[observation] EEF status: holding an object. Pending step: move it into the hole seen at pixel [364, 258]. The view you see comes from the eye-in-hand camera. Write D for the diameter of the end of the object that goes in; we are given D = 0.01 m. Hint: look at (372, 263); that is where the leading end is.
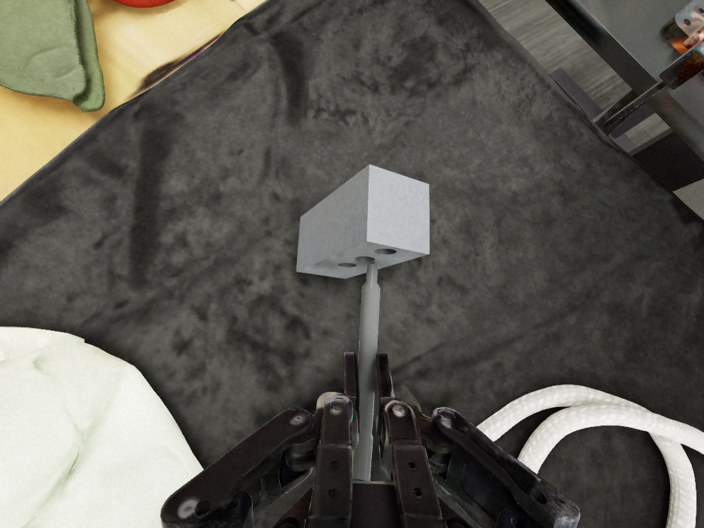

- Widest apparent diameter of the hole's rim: 21 px
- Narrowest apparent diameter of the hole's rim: 5 px
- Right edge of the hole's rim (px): (374, 259)
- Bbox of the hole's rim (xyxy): [354, 256, 374, 261]
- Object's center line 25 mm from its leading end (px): (369, 309)
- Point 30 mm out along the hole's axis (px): (362, 315)
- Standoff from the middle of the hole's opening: 1.3 mm
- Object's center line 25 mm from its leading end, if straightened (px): (371, 309)
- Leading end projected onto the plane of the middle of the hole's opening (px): (372, 261)
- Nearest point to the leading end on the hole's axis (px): (364, 261)
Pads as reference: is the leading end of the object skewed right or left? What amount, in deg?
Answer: 2° right
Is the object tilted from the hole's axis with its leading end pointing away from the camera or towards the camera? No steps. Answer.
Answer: Towards
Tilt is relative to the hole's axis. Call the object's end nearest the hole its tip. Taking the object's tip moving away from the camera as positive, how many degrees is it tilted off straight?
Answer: -13°
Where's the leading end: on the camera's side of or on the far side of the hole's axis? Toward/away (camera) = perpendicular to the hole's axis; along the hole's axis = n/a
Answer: Far side
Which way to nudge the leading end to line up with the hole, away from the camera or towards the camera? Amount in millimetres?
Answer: 5.7 mm towards
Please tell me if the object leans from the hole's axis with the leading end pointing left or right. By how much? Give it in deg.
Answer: 1° right
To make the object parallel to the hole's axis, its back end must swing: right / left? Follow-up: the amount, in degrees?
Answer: 1° right
